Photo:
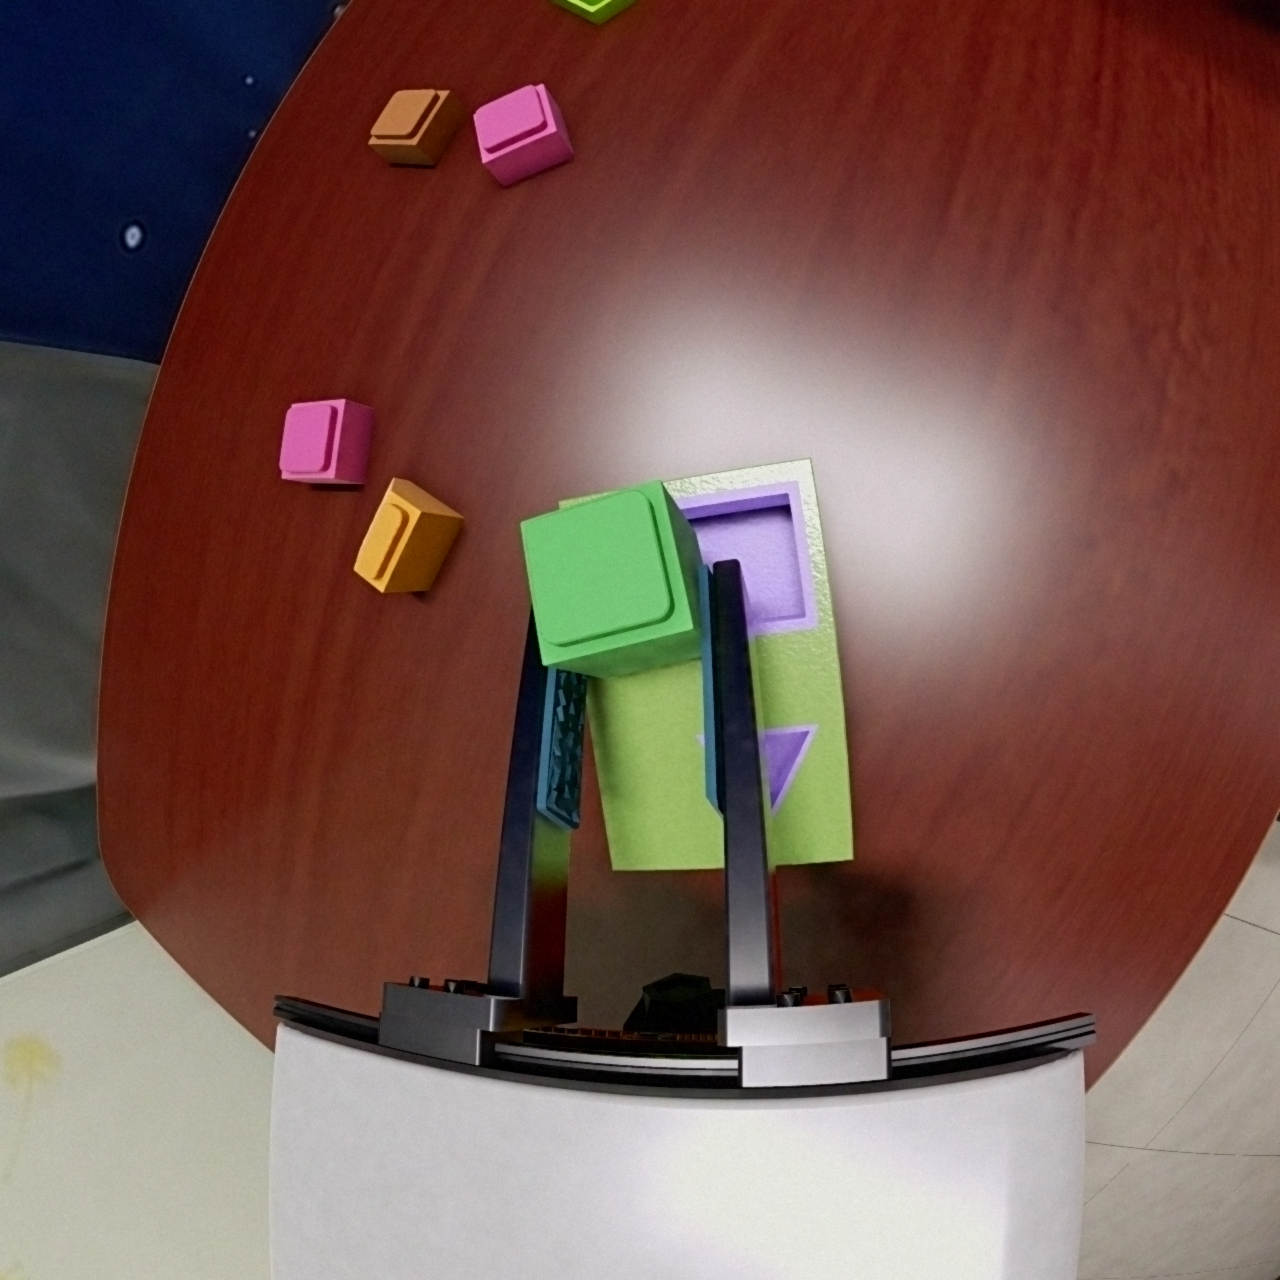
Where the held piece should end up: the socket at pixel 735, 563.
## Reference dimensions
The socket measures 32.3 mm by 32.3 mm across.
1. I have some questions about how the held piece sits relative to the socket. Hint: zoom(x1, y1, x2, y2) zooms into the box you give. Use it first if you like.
zoom(510, 350, 980, 820)
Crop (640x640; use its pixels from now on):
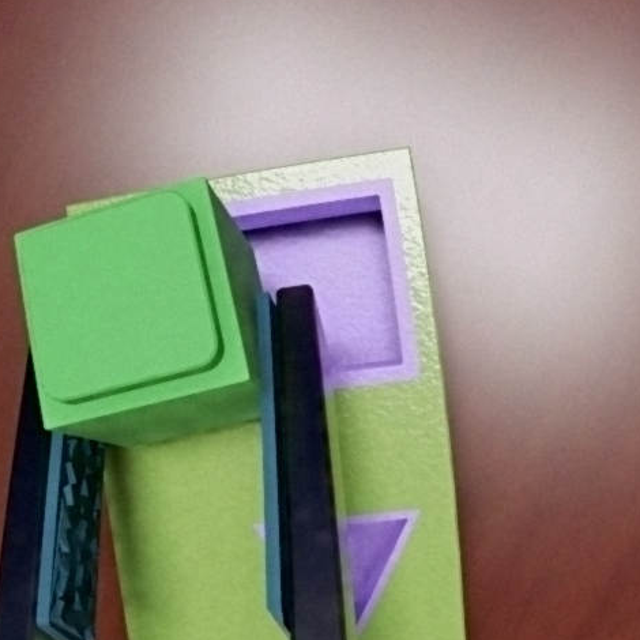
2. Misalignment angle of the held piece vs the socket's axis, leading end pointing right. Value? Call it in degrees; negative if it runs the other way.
0.6
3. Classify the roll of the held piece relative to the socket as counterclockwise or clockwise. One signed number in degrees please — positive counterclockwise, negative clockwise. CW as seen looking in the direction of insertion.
6.9
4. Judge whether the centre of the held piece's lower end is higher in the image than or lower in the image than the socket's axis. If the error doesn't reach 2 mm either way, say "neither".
Lower
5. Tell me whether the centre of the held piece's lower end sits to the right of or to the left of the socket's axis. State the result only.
Left
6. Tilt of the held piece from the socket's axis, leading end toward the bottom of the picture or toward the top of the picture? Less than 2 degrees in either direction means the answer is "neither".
Down
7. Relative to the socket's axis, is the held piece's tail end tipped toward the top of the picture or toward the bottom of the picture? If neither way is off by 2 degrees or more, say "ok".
Up
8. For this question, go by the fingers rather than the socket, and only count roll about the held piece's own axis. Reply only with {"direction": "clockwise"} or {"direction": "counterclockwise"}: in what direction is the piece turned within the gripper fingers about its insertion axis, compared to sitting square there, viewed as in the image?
{"direction": "counterclockwise"}
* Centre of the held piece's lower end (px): [190, 347]
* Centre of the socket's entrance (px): [307, 290]
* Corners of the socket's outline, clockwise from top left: [213, 219], [379, 194], [403, 364], [236, 384]
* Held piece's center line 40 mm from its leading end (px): [120, 299]
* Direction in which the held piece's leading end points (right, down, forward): [0.27, 0.12, 0.95]
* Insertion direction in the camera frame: [0.27, -0.09, 0.96]
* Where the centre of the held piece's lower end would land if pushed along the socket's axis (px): [198, 346]
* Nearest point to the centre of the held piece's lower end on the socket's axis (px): [303, 289]
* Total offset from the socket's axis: 24.0 mm
